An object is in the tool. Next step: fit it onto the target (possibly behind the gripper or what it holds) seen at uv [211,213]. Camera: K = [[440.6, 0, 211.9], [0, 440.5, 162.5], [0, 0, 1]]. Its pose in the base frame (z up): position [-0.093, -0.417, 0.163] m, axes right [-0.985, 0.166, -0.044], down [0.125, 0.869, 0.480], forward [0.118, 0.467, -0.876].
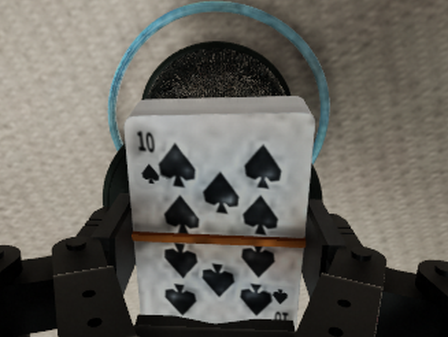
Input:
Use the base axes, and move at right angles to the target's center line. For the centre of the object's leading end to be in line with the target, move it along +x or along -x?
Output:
+x
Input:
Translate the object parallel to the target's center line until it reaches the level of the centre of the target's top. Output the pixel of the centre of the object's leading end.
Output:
(220, 197)
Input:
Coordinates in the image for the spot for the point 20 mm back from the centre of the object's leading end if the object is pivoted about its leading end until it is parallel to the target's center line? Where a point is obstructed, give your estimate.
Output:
(218, 247)
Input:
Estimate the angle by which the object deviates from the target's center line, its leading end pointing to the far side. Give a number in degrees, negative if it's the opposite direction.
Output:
5
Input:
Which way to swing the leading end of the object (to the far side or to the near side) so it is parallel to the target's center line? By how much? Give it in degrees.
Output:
near side, 5 degrees
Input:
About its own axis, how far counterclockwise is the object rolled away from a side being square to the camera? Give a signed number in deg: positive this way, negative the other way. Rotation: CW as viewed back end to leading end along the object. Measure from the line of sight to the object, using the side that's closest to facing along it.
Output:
3
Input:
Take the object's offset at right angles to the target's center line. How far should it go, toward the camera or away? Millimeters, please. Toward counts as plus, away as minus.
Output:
-8 mm
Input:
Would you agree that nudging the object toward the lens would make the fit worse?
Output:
Yes
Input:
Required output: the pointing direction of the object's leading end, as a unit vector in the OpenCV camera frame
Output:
[0.04, -0.40, 0.91]
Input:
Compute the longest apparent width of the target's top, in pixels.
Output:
221 px
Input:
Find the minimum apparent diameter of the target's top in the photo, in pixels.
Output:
183 px
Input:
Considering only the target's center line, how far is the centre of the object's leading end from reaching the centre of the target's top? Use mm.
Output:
9 mm
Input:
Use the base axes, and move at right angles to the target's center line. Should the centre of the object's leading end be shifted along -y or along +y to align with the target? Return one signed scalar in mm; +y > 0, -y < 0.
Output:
7
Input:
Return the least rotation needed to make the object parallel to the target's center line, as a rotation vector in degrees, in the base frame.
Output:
[-5, 1, 0]
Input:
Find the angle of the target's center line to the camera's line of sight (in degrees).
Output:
35 degrees
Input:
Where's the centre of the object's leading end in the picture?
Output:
(220, 211)
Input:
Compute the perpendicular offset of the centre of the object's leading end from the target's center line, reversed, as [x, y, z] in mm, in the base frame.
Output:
[4.8, 6.8, 0.0]
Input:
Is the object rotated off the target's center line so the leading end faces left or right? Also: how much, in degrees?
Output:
0 degrees
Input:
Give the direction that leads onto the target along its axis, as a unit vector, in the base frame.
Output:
[0.00, 0.00, -1.00]
